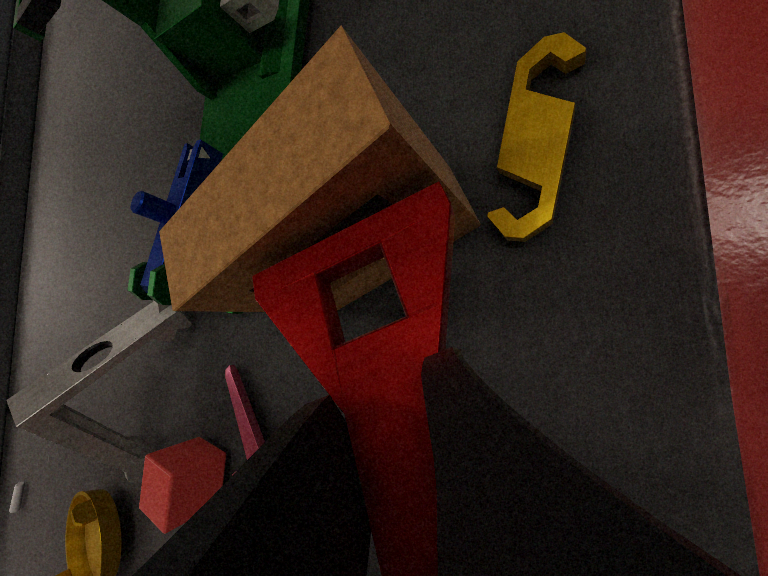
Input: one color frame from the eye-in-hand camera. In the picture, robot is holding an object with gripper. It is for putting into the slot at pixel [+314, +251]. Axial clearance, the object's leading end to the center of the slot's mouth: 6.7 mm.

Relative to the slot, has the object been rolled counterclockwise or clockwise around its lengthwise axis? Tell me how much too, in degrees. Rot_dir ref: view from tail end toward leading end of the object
15.1° clockwise
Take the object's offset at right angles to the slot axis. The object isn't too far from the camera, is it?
No, it isn't.
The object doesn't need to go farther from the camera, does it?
Yes, it does.
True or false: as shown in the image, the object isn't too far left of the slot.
True
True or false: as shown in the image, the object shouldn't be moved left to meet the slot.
False
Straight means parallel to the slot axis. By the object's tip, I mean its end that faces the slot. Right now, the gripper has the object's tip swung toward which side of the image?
Right
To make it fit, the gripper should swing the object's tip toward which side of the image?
Left
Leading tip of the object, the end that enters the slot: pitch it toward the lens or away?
Toward the lens
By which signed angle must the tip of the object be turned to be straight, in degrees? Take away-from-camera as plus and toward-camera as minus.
-8.3°
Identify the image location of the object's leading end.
(345, 237)
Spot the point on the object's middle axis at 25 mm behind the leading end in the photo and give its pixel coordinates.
(368, 314)
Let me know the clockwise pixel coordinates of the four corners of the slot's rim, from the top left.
(248, 291), (377, 193), (392, 204), (269, 292)
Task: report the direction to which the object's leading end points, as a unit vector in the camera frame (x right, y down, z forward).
[-0.29, -0.85, 0.43]
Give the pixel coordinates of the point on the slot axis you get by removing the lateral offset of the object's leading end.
(320, 268)
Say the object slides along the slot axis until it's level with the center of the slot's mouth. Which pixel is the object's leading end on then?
(338, 218)
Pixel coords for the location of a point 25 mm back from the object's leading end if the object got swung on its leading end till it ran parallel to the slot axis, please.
(375, 316)
